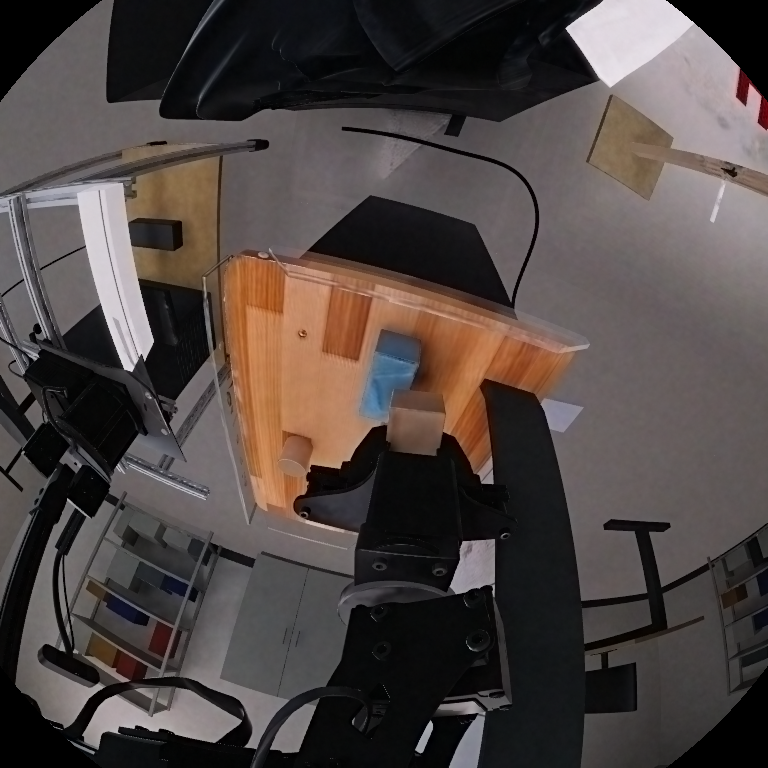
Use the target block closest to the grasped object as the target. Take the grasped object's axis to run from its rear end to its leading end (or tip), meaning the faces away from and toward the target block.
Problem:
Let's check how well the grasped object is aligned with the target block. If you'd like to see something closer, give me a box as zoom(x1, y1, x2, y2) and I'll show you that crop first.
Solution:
zoom(340, 320, 530, 510)
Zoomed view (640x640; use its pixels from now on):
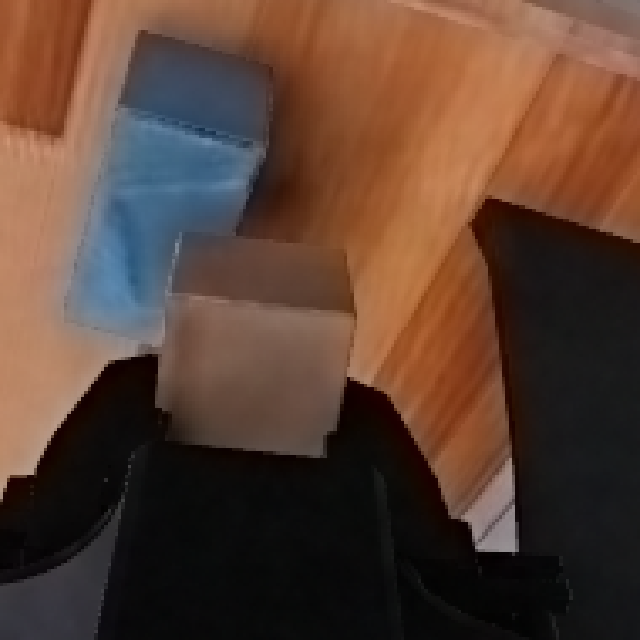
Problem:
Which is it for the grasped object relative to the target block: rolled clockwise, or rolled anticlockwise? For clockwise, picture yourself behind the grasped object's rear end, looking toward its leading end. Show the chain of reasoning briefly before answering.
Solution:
Across its leading end, its midline runs from (164, 381) to (320, 399)
Matched to the target block, that would run from (167, 368) to (316, 412)
So it's rolled about 11° anticlockwise
Answer: anticlockwise
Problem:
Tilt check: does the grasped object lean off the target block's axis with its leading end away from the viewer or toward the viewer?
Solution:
away
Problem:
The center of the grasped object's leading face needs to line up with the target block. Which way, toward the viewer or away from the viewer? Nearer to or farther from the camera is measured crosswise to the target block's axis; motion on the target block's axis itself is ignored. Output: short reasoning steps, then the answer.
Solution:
Leading end at (242, 390), target block at (154, 244)
Gap along the axis ≈ 27.8 mm
Pushed straight on, it lands at (252, 285)
Its miss has a component of 27.1 px away from the viewer
Scale that way ≈ 3.6 px/mm
Offset = 27.1 / 3.6 = 7.5 mm
Answer: toward
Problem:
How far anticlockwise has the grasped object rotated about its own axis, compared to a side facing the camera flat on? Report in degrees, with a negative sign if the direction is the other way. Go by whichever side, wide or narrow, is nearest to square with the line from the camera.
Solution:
-4
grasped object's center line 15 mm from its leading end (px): (240, 431)
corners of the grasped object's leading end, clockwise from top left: (179, 227), (346, 246), (296, 532), (150, 515)
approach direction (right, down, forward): [0.13, -0.66, 0.74]
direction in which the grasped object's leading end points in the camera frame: [0.11, -0.33, 0.94]
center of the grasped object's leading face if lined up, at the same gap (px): (134, 348)
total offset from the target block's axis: 22.0 mm
